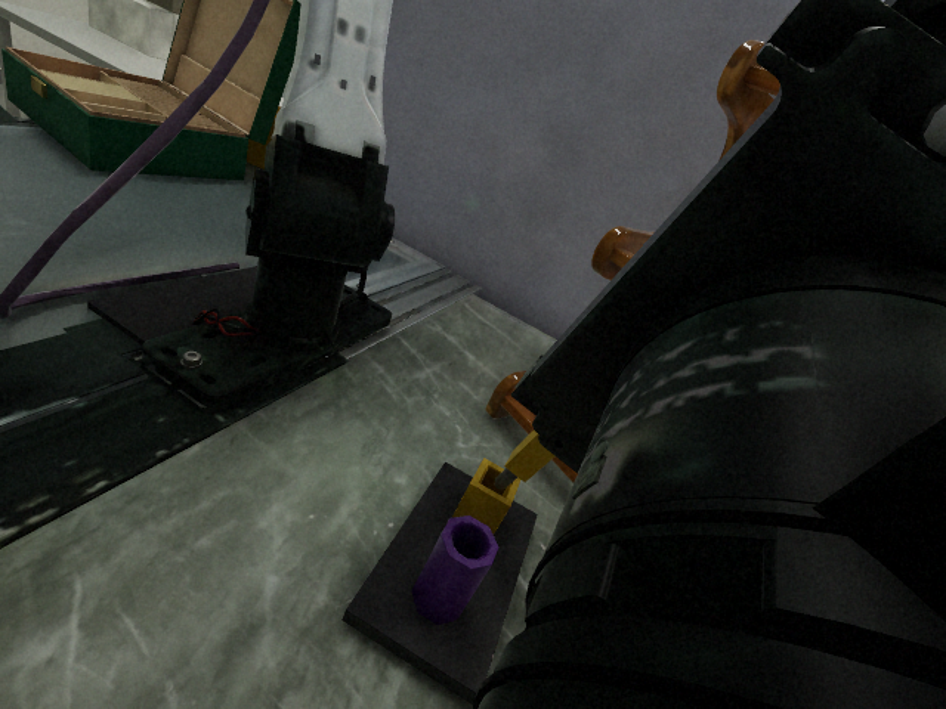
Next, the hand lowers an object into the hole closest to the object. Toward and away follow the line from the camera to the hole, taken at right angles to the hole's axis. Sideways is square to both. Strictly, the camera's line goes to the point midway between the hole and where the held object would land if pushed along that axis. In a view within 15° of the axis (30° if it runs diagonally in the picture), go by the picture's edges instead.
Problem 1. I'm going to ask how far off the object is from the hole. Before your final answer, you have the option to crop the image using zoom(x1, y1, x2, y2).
zoom(400, 420, 550, 570)
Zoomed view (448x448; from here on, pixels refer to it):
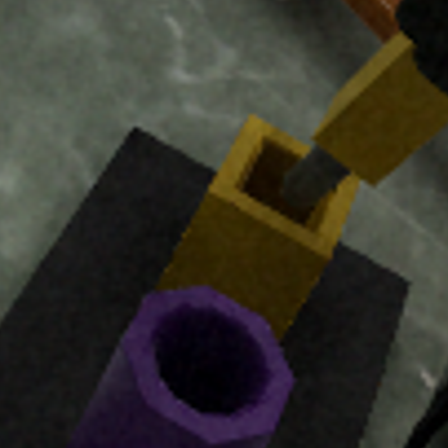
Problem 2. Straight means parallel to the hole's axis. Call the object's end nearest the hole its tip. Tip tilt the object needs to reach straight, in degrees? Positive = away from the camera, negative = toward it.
-7.7°
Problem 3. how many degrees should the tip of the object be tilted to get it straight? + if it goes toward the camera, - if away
+7.7°
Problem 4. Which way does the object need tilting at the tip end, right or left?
Right
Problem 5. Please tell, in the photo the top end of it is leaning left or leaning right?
right
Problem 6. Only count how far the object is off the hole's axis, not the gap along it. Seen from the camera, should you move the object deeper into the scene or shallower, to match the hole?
Deeper
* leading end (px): (294, 195)
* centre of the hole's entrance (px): (288, 182)
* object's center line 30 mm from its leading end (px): (378, 117)
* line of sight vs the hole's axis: 48.9°
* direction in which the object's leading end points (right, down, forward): [-0.46, 0.64, 0.61]
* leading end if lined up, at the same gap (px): (292, 174)
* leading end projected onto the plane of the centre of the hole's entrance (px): (289, 203)
